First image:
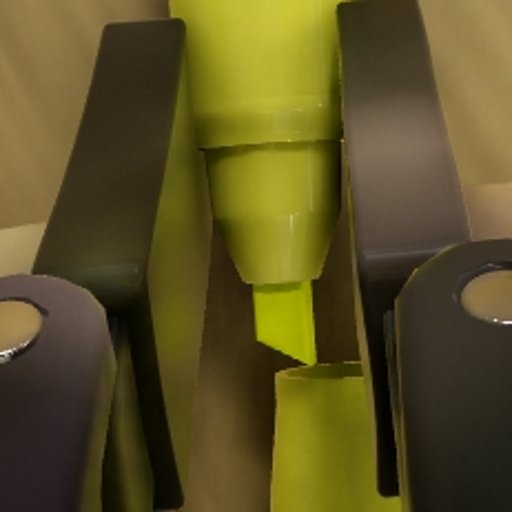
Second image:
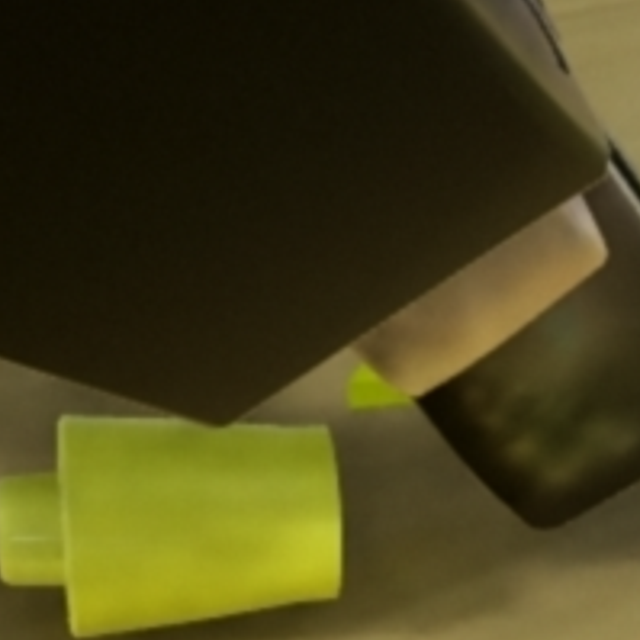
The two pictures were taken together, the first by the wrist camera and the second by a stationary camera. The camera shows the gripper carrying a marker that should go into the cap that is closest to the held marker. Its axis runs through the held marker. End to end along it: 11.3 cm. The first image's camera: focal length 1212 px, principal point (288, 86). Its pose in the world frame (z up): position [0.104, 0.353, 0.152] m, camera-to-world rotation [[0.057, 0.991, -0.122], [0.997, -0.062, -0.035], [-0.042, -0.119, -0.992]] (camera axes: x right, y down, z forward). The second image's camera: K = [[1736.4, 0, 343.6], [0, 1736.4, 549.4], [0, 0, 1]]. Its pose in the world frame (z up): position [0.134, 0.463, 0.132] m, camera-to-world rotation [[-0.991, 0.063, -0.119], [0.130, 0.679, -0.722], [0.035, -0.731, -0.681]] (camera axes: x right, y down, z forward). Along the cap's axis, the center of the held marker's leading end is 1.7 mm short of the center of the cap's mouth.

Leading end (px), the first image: (297, 365)
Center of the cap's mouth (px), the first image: (351, 369)
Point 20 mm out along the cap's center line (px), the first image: (338, 162)
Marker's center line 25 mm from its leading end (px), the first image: (278, 84)
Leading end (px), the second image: (346, 387)
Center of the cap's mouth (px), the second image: (329, 512)
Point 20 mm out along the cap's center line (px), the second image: (557, 498)
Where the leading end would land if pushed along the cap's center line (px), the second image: (326, 388)
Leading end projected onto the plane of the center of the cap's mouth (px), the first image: (299, 384)
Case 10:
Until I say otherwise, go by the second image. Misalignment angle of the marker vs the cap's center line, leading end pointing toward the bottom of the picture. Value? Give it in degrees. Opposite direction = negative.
2
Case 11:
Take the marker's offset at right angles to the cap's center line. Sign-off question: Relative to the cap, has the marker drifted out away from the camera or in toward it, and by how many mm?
In toward the camera, 2.6 mm
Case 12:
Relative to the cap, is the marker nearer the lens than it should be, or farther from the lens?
Nearer
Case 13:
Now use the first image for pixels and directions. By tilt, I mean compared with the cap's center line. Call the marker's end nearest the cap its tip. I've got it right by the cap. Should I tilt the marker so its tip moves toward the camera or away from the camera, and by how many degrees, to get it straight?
Tip toward the camera, 3°
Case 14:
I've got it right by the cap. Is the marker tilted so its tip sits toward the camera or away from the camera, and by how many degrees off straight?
Tip away from the camera, 3°
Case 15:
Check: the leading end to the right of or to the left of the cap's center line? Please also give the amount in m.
Left, 0.0049 m
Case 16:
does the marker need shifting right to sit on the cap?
yes
